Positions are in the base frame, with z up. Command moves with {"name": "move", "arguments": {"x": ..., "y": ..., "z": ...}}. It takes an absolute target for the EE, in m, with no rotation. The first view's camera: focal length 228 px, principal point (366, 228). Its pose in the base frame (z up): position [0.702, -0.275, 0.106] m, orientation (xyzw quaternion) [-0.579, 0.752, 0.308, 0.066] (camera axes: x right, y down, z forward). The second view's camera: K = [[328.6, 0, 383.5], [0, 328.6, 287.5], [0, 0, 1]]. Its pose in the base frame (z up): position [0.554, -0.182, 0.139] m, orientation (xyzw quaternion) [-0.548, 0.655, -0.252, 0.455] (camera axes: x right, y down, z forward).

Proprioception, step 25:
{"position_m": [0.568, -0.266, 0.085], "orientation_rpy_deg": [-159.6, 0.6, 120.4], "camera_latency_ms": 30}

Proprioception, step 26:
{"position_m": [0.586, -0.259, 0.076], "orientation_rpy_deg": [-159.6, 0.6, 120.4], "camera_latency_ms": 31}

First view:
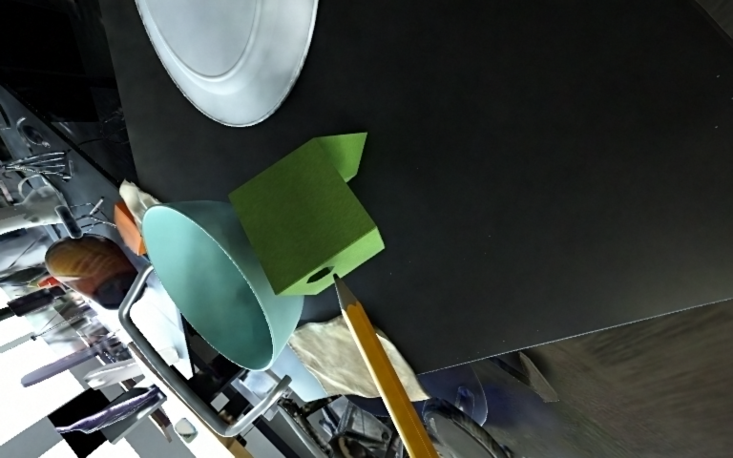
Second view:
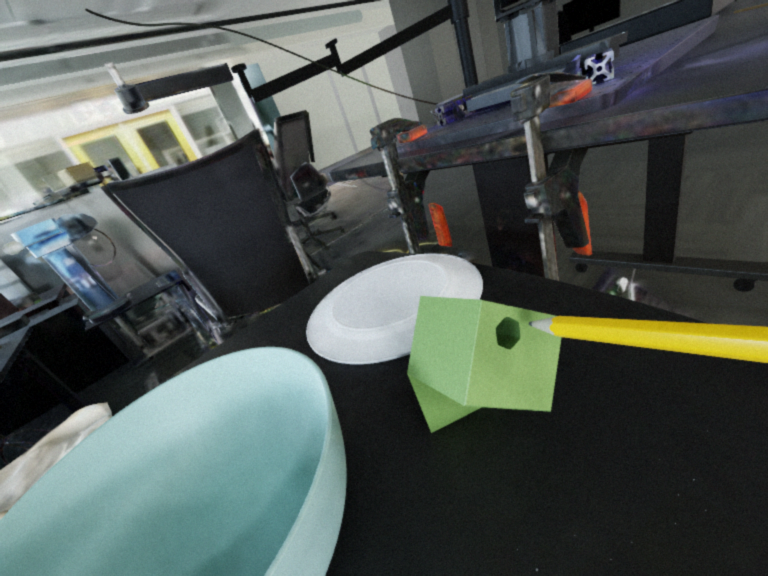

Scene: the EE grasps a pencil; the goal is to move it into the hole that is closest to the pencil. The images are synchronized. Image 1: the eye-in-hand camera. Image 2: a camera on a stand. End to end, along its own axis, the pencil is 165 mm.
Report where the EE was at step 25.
[0.568, -0.266, 0.085]
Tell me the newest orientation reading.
[-159.6, 0.6, 120.4]
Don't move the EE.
{"name": "move", "arguments": {"x": 0.586, "y": -0.259, "z": 0.076}}
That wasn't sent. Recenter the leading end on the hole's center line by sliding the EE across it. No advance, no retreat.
{"name": "move", "arguments": {"x": 0.582, "y": -0.252, "z": 0.076}}
